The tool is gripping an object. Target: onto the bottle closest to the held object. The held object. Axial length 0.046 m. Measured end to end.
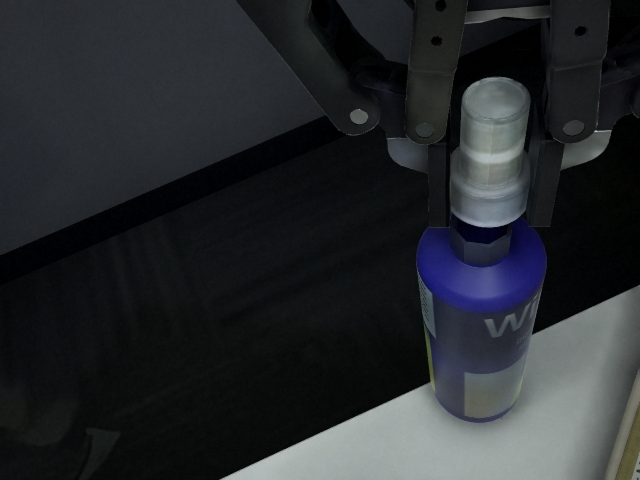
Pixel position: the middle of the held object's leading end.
(486, 194)
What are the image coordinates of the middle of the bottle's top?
(481, 222)
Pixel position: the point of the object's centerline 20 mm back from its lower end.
(490, 156)
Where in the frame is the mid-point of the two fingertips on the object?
(486, 205)
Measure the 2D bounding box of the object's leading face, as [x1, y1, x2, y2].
[445, 163, 529, 227]
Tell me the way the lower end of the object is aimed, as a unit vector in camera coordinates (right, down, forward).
[0.18, 0.55, 0.81]
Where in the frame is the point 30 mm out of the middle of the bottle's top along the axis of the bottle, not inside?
(484, 166)
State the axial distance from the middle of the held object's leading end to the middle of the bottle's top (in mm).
13
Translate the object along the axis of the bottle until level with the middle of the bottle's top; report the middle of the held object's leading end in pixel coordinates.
(485, 216)
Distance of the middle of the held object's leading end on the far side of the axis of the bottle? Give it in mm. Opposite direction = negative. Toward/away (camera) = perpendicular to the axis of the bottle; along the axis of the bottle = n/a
3
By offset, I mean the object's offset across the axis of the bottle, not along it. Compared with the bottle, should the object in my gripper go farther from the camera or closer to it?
It should go closer to the camera.
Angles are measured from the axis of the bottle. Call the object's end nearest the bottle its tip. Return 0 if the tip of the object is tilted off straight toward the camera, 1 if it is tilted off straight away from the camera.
1
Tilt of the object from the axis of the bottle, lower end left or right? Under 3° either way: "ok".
ok
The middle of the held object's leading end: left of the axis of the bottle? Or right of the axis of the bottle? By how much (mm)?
1 mm right
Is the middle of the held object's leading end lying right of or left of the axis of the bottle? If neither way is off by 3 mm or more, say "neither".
neither
